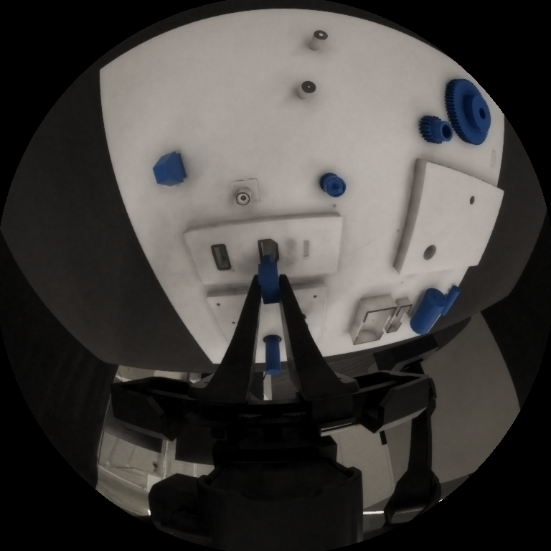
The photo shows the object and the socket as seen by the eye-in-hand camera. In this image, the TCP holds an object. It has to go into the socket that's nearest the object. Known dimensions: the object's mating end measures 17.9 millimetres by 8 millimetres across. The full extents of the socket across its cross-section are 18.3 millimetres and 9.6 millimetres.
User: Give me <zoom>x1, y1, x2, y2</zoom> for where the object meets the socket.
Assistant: <zoom>210, 200, 310, 300</zoom>
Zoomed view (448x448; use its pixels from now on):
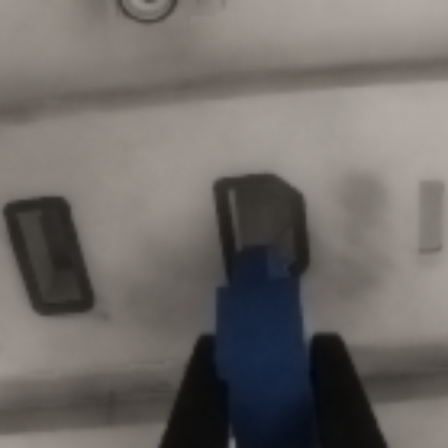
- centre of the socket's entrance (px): (263, 235)
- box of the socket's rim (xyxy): [228, 186, 295, 282]
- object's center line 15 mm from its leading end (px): (268, 354)
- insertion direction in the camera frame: [-0.04, -0.63, 0.78]
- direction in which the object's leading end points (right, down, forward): [-0.05, -0.63, 0.78]
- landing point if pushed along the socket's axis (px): (265, 264)
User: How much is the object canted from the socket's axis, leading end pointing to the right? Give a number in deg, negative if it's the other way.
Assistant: -1
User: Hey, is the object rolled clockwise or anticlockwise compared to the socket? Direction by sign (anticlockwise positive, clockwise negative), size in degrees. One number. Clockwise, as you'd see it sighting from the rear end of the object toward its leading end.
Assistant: 1
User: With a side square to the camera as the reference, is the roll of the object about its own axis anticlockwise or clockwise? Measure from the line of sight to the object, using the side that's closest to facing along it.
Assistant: anticlockwise
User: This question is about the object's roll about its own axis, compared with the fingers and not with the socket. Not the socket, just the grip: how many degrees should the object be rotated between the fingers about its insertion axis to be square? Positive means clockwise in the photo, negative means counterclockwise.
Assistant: 8°
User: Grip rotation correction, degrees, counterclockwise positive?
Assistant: -8°
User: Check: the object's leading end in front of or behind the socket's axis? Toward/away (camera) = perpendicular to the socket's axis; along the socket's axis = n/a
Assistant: behind
